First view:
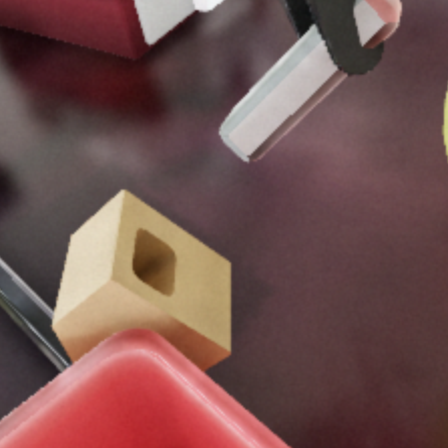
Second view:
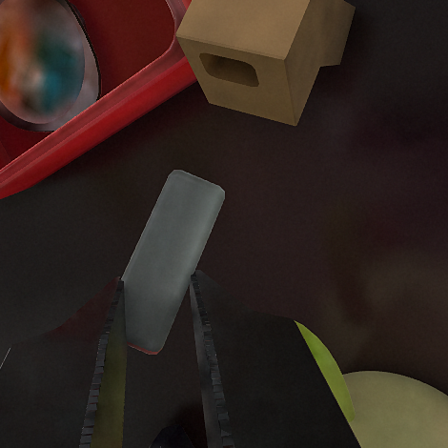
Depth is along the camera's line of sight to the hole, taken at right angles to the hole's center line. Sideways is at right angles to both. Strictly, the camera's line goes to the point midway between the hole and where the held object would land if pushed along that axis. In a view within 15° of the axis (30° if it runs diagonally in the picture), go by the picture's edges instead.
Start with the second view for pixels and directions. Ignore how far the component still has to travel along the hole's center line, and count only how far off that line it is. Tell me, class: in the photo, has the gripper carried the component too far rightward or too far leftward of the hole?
It has carried it too far rightward.
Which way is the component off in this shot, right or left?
It's off to the right.
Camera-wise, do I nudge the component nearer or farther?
farther
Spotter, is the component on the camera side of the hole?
Yes
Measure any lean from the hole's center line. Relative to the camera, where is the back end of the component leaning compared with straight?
Toward the camera
